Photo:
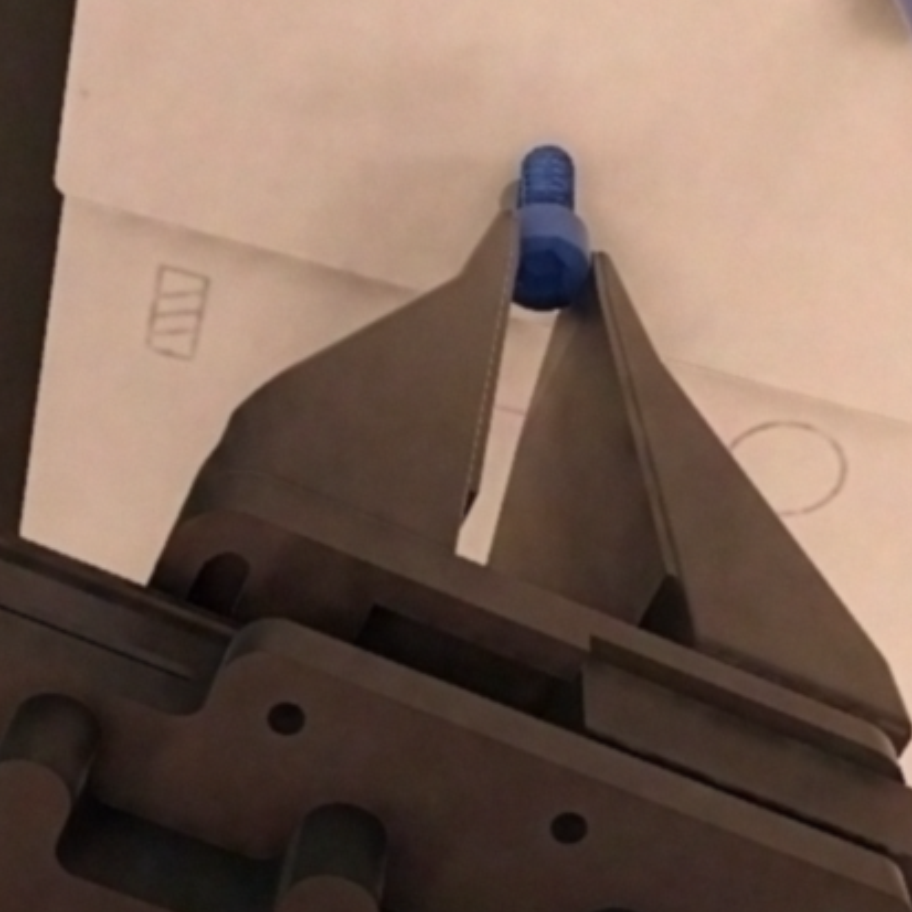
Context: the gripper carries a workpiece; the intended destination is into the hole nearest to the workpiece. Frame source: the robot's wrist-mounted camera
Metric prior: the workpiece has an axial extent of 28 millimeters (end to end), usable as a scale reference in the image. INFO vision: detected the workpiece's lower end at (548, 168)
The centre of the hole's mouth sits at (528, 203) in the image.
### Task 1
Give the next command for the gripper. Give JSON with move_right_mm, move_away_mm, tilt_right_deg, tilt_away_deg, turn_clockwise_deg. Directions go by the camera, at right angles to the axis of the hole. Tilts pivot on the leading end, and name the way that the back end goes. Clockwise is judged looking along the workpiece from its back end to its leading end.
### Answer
{"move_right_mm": -2.3, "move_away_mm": 8.1, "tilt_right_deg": -2, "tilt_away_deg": 1, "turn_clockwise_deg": 0}
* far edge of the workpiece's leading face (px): (544, 191)
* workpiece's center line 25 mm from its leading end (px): (544, 260)
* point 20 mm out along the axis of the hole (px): (517, 277)
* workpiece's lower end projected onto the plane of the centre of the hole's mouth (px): (548, 161)
